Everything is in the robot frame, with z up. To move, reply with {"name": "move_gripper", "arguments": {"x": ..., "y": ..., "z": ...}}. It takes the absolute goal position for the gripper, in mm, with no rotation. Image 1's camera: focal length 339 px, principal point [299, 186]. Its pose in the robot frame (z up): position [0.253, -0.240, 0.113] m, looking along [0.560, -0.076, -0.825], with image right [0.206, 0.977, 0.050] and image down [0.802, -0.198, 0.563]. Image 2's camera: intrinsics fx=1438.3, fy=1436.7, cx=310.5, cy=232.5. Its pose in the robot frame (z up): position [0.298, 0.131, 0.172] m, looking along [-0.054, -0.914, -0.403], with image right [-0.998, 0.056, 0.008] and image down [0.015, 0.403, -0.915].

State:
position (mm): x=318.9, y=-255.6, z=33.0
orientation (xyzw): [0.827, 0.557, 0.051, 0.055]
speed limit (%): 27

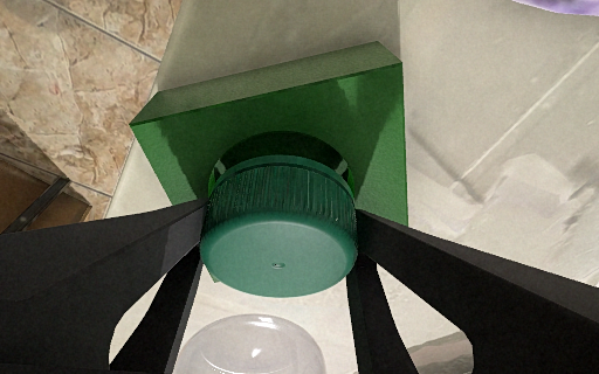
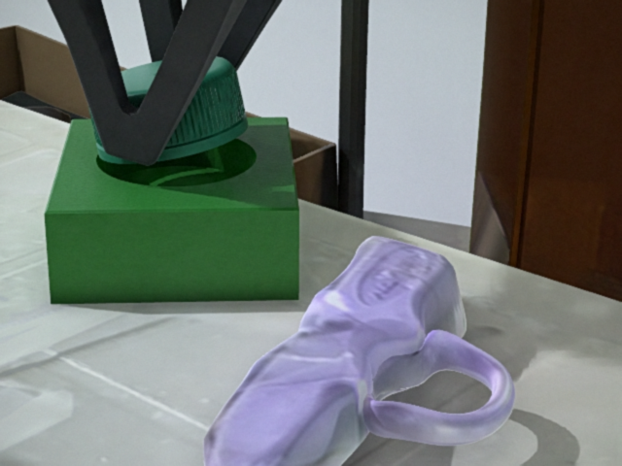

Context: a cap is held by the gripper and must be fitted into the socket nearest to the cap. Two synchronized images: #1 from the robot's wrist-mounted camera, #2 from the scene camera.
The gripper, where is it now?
x=318.9, y=-255.6, z=33.0
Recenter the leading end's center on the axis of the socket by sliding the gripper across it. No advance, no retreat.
{"name": "move_gripper", "arguments": {"x": 318.2, "y": -255.4, "z": 33.0}}
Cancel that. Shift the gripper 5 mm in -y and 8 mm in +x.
{"name": "move_gripper", "arguments": {"x": 326.9, "y": -260.6, "z": 33.0}}
